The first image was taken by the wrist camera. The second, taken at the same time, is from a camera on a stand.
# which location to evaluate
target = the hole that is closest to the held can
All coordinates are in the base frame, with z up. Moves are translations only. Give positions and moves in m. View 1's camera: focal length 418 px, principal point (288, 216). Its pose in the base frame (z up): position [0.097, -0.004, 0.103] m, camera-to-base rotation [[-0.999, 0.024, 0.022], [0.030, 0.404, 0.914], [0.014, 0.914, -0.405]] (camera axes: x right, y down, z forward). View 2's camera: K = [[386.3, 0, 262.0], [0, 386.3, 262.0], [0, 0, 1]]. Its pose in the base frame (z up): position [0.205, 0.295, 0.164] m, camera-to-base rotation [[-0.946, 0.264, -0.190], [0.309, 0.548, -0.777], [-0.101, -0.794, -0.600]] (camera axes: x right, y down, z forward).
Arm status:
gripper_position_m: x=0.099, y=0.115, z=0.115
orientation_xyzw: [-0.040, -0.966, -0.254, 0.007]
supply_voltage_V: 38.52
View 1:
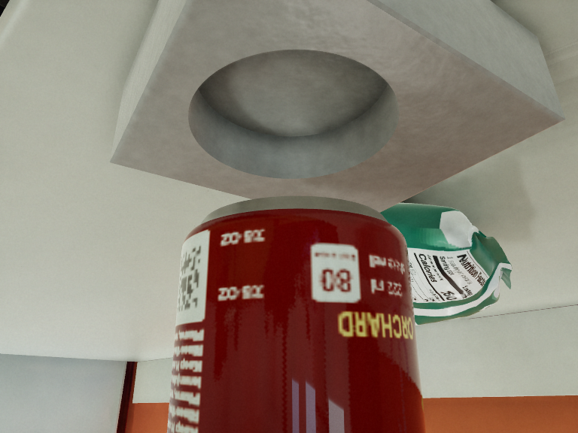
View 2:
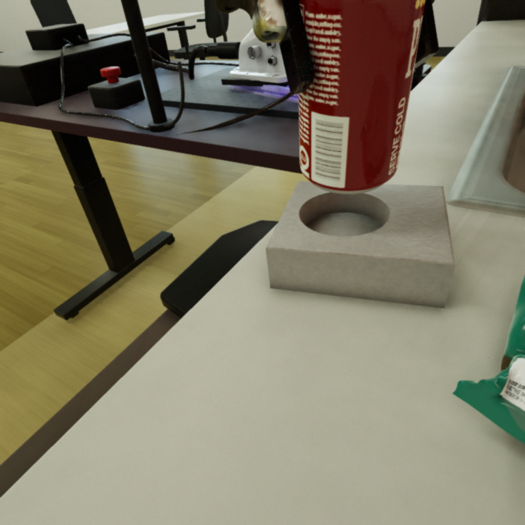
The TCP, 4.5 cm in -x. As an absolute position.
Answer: x=0.054, y=0.115, z=0.115
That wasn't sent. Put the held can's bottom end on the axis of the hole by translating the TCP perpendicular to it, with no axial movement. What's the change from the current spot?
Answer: x=-0.001, y=-0.004, z=0.000
